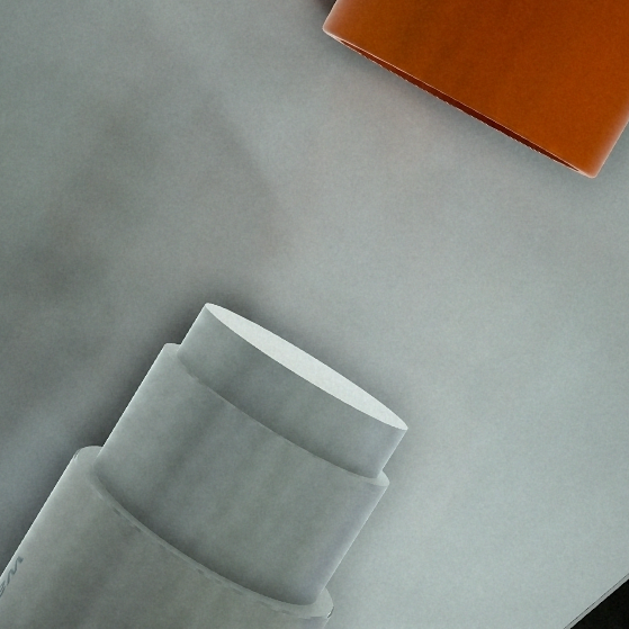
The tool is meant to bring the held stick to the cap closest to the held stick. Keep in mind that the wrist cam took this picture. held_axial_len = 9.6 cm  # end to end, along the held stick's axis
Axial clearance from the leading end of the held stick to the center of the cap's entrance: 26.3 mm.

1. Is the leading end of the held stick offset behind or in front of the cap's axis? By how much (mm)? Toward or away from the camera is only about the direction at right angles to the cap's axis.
Unclear from this view: somewhere between 6.0 mm in front and 12.0 mm behind. I'd look again from closer, or from another side.
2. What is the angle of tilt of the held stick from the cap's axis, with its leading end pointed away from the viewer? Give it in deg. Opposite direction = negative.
5.8
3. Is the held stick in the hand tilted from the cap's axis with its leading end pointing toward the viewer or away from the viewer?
away
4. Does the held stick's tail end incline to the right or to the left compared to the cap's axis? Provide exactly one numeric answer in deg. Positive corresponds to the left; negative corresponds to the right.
2.3
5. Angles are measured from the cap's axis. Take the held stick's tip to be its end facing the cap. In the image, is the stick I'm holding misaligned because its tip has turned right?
Yes
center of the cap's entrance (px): [456, 104]
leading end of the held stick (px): [306, 365]
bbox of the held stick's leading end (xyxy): [205, 303, 407, 429]
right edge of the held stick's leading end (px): [408, 428]
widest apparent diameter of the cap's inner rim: 278 px
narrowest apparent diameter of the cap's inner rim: 7 px
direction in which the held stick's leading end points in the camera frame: [0.52, -0.85, -0.08]
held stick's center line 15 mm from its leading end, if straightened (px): [227, 506]
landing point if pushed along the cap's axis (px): [454, 102]
